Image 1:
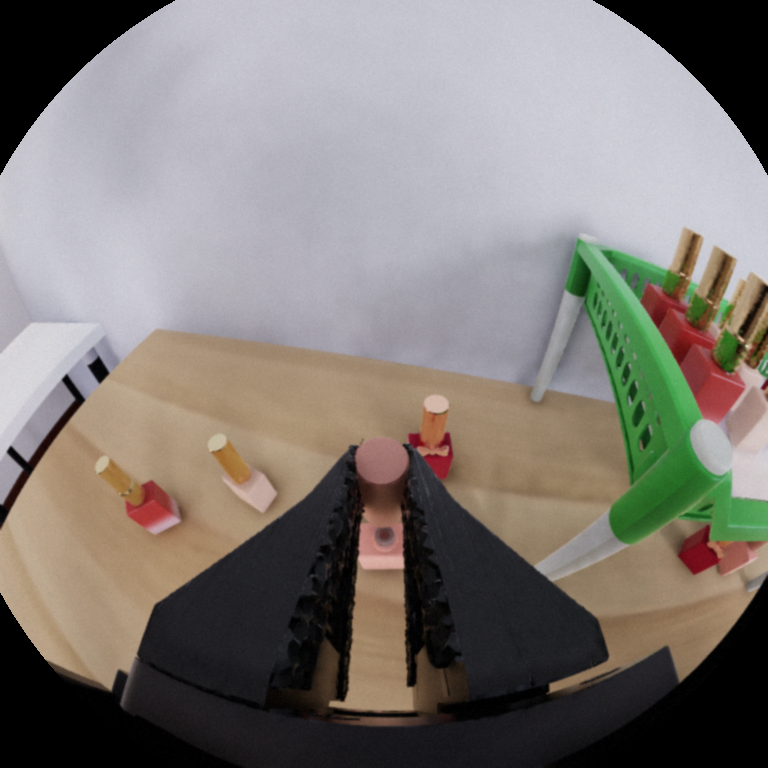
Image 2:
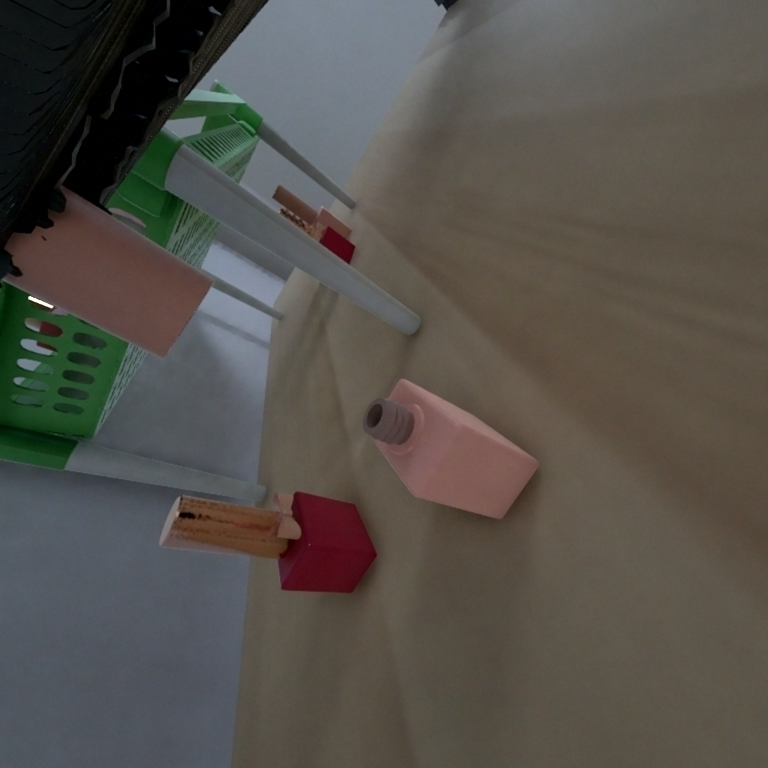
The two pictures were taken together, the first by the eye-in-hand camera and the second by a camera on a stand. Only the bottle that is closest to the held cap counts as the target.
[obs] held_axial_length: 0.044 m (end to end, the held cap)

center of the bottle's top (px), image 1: [384, 533]
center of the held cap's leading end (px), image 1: [383, 507]
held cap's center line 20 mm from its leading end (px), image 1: [382, 490]
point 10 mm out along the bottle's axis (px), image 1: [383, 527]
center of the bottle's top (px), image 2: [374, 415]
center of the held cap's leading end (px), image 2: [189, 319]
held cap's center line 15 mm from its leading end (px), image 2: [93, 265]
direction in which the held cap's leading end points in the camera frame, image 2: [0.71, 0.47, 0.52]
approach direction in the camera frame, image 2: [0.76, 0.38, 0.52]
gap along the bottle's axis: 0.0456 m
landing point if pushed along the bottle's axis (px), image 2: [379, 404]
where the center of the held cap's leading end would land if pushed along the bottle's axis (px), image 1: [386, 539]
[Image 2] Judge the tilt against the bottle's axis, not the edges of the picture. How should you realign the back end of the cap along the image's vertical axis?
Tilt it down
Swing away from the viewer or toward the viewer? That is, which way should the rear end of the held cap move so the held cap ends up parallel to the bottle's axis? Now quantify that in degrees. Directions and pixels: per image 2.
away, 1°
